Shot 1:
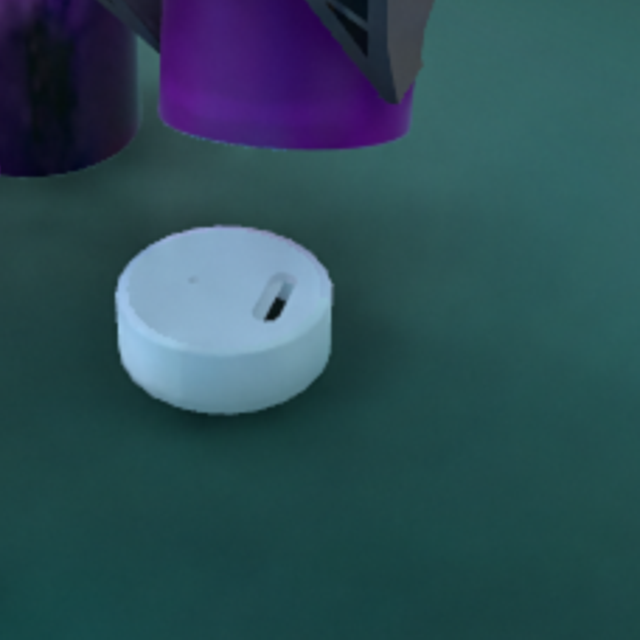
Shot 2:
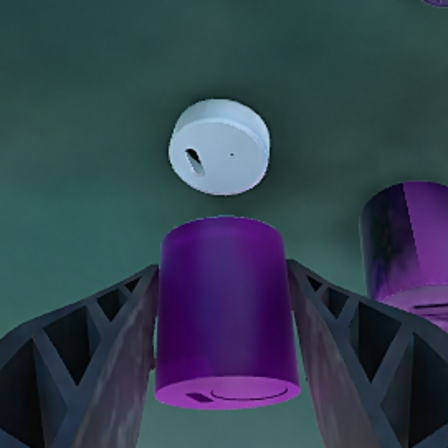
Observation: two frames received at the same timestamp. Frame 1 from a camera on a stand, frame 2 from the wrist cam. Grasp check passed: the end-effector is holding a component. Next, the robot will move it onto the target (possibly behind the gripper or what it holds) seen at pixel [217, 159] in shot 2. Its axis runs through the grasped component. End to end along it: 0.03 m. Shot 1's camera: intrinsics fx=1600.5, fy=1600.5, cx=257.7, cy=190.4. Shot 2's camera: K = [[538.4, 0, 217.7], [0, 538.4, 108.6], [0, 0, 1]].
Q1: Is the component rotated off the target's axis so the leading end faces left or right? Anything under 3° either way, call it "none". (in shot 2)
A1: Left
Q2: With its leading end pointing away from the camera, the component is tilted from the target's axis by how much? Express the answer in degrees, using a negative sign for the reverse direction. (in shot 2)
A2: -15.3
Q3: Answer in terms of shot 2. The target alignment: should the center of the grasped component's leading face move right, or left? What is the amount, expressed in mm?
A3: 4.8 mm left
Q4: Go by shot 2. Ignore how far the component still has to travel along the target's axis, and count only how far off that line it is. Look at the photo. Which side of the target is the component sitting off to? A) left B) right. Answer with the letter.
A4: B
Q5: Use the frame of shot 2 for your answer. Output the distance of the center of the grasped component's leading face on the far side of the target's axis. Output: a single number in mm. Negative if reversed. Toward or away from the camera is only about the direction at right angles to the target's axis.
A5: 13.6
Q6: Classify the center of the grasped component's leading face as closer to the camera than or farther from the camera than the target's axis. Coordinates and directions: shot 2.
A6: Farther
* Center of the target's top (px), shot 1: (224, 285)
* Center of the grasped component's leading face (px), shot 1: (284, 121)
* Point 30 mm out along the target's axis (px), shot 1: (221, 35)
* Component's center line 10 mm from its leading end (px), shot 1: (289, 29)
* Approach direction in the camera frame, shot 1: [0.00, 0.83, 0.56]
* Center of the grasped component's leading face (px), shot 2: (222, 245)
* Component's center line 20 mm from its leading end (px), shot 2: (225, 338)
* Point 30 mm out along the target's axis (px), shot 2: (194, 263)
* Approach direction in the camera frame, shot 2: [0.14, -0.55, 0.82]
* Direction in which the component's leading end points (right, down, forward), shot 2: [-0.03, -0.77, 0.64]
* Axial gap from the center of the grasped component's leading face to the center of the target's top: 12.6 mm
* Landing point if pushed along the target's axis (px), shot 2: (229, 205)
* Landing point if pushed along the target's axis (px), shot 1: (283, 216)
